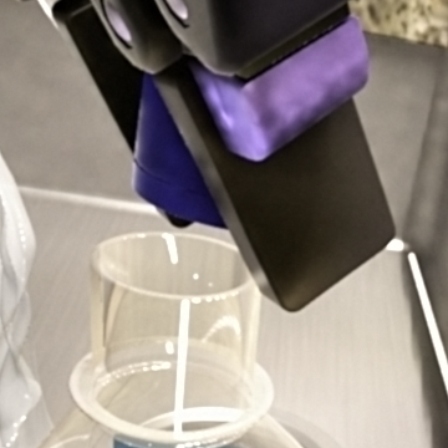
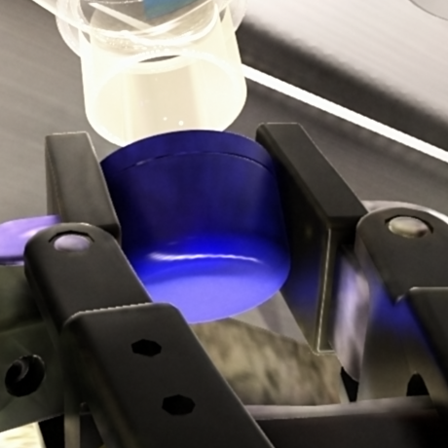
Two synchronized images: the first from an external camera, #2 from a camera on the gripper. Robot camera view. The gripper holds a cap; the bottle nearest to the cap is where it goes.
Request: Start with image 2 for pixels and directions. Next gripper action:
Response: Swing the cap's tail end 6° nearer to the camera, pivoting on its leading end. Shift the cap 10 mm nearer to the camera. Then slide it straight on.
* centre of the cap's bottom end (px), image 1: (233, 203)
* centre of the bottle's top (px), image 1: (177, 264)
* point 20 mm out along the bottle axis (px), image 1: (182, 127)
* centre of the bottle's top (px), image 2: (165, 101)
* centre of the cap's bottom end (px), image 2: (178, 179)
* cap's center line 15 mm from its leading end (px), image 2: (192, 263)
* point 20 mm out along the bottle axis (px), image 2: (180, 206)
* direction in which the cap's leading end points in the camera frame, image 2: [-0.05, -0.84, 0.54]
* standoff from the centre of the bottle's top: 8 mm
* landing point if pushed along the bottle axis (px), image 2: (172, 141)
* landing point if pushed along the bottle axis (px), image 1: (230, 252)
